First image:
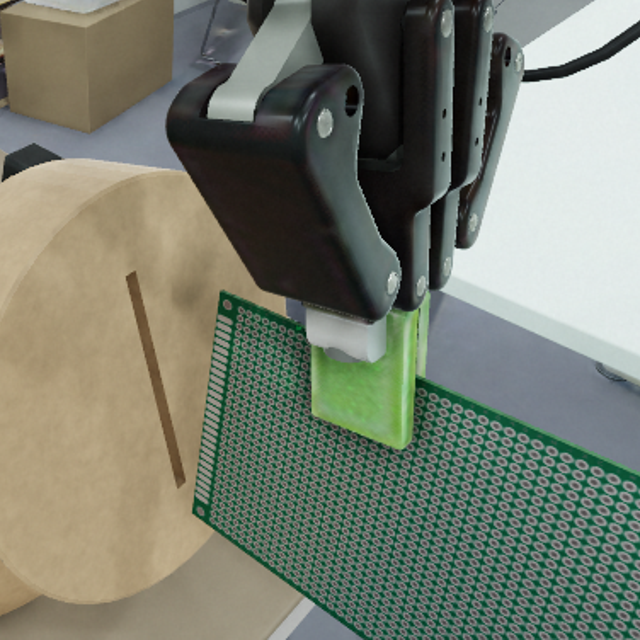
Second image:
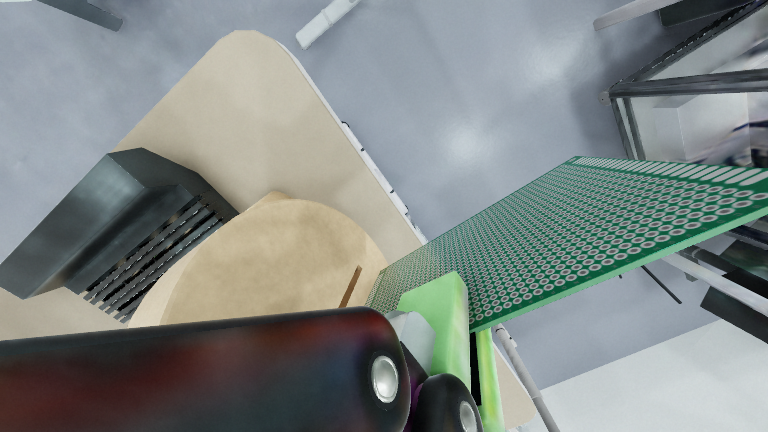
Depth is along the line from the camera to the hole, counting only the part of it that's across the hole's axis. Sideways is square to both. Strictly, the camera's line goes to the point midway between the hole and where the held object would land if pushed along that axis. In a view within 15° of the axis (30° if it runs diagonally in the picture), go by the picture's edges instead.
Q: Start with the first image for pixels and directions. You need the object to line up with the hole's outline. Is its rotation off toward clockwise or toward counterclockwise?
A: It's off toward clockwise.
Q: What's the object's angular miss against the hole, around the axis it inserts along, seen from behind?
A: 13 degrees clockwise
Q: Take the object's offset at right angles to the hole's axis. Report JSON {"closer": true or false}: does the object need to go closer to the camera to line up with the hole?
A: {"closer": true}
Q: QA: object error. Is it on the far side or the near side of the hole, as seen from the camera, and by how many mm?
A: Far side, 1.5 mm
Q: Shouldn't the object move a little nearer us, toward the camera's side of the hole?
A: Yes
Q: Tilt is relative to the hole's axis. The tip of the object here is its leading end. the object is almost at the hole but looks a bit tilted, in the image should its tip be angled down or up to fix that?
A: its tip should be angled down.
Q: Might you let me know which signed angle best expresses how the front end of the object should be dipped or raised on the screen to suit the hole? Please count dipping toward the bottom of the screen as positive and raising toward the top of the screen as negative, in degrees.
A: +5°
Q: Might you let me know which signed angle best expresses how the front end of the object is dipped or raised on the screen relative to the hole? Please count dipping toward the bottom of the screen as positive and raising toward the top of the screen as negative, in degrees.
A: -5°
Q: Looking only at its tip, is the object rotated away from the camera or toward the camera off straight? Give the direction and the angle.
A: Toward the camera, 11°
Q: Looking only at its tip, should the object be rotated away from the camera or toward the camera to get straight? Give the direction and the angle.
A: Away from the camera, 11°
